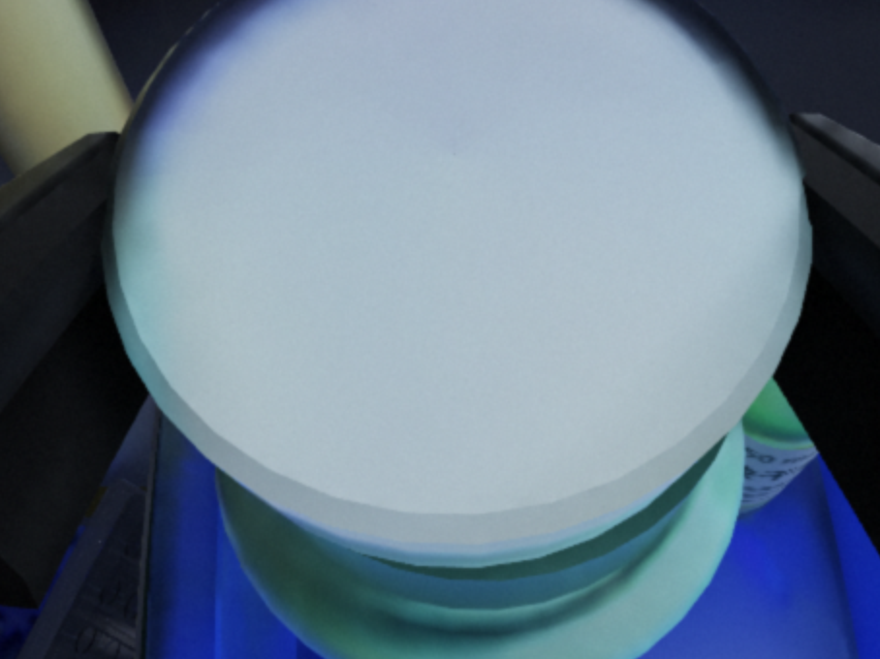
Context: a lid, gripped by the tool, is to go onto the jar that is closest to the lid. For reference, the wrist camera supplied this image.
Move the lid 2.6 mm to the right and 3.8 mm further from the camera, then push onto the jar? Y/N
No. That move goes the wrong way. Swing the lid's top 7° further from the camera, pivoting on its leading end. Shift the lid 2.6 mm to the right and 3.8 mm nearer to the camera. Then slide it straight on.
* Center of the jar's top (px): (482, 310)
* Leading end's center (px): (457, 254)
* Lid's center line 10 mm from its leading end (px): (456, 209)
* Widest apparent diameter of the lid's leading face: 596 px
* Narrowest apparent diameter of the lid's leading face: 540 px
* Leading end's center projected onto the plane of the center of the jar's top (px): (458, 282)
